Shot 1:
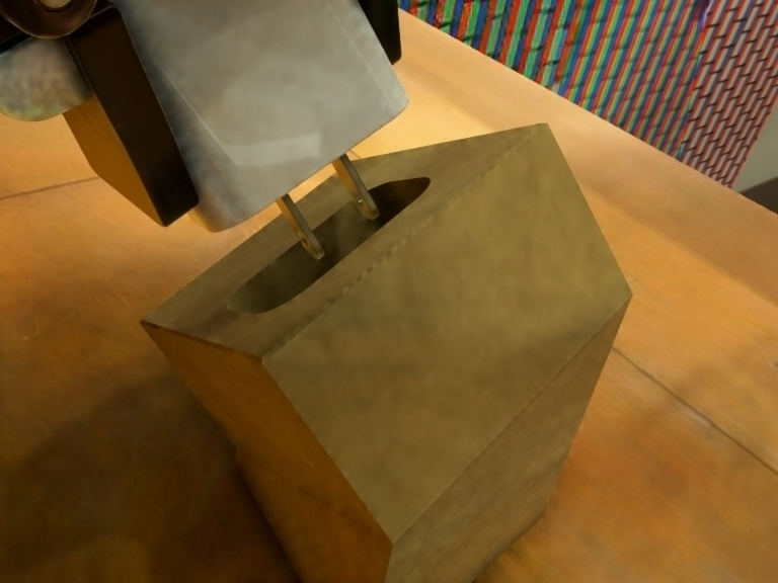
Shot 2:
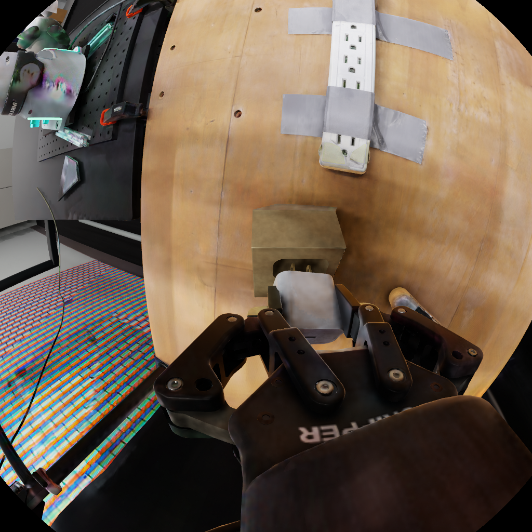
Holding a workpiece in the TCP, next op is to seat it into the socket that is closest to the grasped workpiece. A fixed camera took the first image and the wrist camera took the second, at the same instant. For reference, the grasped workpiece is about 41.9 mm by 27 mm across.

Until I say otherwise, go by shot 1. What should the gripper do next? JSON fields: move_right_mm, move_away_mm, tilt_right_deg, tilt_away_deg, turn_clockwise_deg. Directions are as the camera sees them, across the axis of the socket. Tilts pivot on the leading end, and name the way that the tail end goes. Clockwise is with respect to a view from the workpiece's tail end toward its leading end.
{"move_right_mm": -3.4, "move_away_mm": 5.3, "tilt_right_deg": -1, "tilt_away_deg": 3, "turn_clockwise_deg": -9}
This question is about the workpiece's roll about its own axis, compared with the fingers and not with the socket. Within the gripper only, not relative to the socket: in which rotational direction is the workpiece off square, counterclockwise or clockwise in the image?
Clockwise
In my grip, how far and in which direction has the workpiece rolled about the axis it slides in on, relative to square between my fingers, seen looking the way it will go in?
9° clockwise
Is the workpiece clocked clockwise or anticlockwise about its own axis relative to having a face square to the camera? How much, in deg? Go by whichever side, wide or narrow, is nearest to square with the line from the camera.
Anticlockwise, 15°
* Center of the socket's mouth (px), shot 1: (327, 242)
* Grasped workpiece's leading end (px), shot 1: (346, 236)
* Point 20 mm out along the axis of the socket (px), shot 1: (270, 152)
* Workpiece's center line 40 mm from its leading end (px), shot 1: (225, 38)
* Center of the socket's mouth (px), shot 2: (300, 269)
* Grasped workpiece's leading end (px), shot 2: (300, 265)
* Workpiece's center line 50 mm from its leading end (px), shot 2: (308, 326)
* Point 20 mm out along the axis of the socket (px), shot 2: (303, 292)
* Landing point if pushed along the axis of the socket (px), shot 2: (300, 265)
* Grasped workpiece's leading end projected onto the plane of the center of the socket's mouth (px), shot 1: (347, 238)
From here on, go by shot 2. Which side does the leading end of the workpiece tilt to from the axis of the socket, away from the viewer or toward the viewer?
Away
